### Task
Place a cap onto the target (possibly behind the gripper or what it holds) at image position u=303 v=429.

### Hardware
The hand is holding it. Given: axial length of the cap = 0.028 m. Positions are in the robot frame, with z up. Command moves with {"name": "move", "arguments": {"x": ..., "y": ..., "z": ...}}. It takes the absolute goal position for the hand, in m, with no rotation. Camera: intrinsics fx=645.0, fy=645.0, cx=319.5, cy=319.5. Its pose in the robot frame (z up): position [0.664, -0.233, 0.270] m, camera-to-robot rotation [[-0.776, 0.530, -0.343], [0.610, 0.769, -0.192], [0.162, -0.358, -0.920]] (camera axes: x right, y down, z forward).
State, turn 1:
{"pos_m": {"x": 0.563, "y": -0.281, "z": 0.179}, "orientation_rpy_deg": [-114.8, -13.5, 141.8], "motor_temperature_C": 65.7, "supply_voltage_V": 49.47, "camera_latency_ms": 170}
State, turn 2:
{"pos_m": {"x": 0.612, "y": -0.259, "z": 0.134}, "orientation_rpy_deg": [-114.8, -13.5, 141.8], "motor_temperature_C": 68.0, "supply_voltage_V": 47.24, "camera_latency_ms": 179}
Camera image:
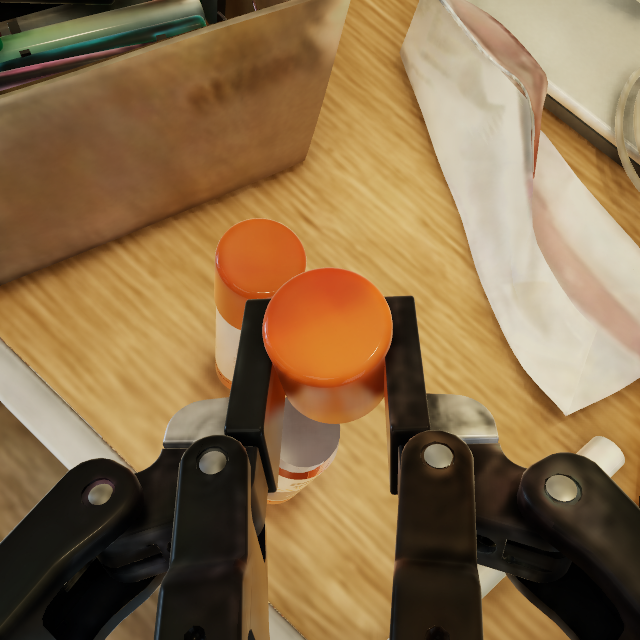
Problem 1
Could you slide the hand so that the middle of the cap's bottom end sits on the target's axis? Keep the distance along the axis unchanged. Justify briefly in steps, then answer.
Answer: Now at {"x": 0.612, "y": -0.259, "z": 0.134}
Move by {"x": 0.006, "y": 0.004, "z": 0.000}
x: 0.612 + 0.006 = 0.618
y: -0.259 + 0.004 = -0.255
z: 0.134 + 0.000 = 0.134
Answer: {"name": "move", "arguments": {"x": 0.618, "y": -0.255, "z": 0.134}}
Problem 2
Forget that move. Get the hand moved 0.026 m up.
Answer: {"name": "move", "arguments": {"x": 0.612, "y": -0.259, "z": 0.160}}
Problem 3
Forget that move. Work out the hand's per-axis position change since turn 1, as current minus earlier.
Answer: {"x": 0.049, "y": 0.022, "z": -0.045}
